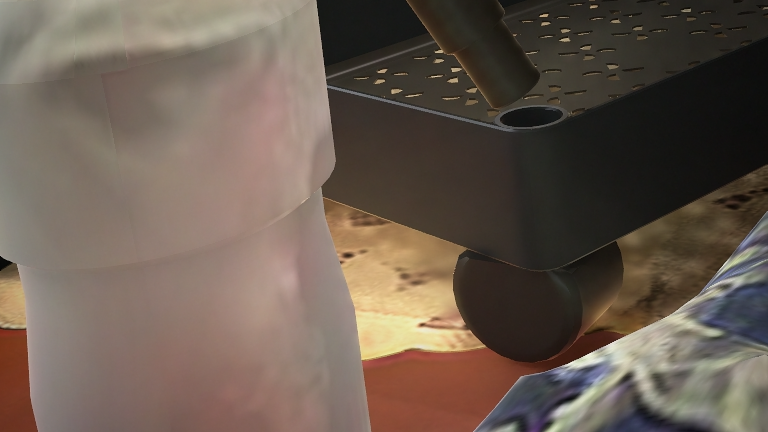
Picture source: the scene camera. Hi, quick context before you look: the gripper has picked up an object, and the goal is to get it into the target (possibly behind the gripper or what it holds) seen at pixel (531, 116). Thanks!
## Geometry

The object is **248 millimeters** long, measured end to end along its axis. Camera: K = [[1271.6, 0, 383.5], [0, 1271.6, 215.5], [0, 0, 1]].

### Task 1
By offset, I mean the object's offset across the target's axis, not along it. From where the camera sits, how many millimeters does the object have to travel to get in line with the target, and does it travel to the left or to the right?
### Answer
2.7 mm, to the right
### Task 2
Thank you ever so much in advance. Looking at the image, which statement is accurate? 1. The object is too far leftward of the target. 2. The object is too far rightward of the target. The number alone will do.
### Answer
1
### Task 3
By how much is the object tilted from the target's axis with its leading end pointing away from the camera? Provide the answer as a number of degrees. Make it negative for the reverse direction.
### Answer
0
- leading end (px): x=517, y=92
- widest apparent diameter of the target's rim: 60 px
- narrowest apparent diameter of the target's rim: 19 px
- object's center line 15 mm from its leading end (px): x=480, y=40
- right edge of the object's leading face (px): x=541, y=75
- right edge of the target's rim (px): x=561, y=113
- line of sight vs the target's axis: 72 degrees
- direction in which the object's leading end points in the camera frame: [0.59, 0.76, 0.27]
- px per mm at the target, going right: 4.3
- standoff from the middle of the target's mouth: 6.3 mm
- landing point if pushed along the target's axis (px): x=519, y=117
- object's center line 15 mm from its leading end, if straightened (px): x=511, y=29
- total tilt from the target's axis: 29 degrees
